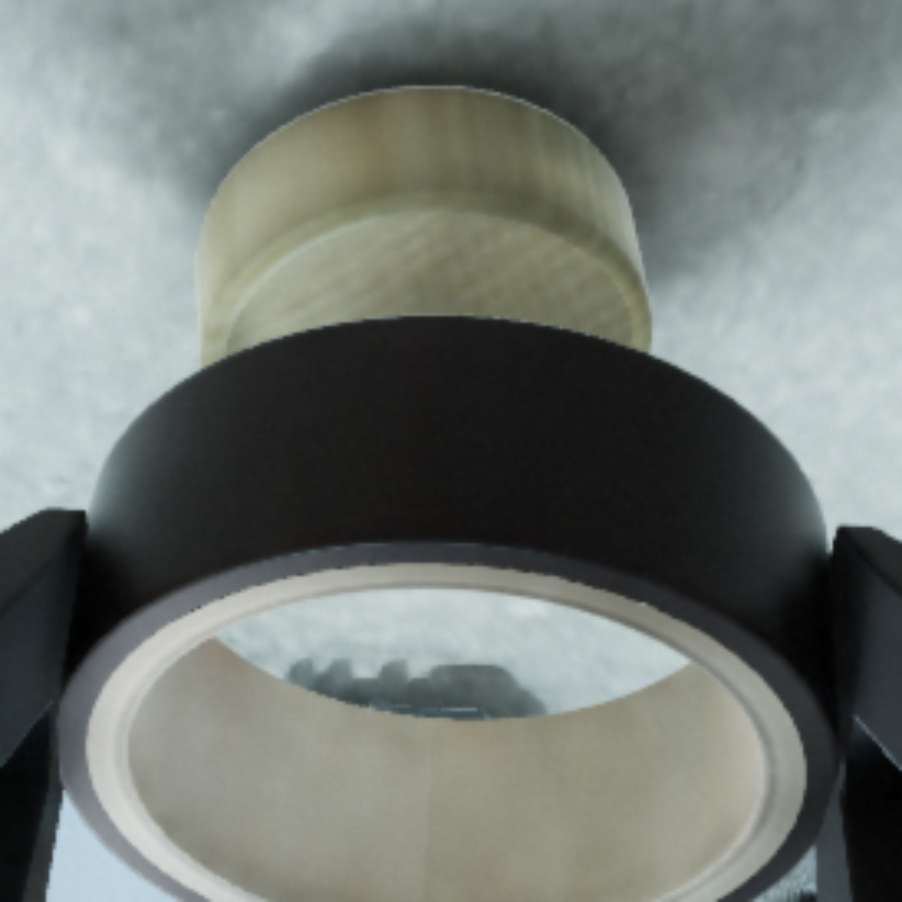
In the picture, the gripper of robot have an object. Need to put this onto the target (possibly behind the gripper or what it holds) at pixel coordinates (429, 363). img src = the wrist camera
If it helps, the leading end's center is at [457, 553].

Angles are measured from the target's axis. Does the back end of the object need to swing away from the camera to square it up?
No

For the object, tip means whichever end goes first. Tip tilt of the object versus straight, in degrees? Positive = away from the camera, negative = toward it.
-3°

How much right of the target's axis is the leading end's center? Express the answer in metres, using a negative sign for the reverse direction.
0.000

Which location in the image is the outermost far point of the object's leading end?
[486, 755]

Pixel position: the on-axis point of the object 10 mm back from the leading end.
[450, 681]

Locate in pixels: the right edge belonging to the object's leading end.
[828, 548]

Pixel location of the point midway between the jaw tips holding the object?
[453, 603]

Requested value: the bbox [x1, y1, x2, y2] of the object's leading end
[89, 312, 827, 755]

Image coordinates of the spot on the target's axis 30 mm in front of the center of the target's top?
[475, 712]

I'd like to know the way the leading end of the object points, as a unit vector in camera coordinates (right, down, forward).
[0.04, -0.70, 0.72]

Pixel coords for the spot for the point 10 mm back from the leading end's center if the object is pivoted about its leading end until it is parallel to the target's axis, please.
[473, 675]

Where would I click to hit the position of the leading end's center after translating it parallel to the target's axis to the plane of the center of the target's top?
[432, 365]

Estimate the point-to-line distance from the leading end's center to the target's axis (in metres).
0.000 m
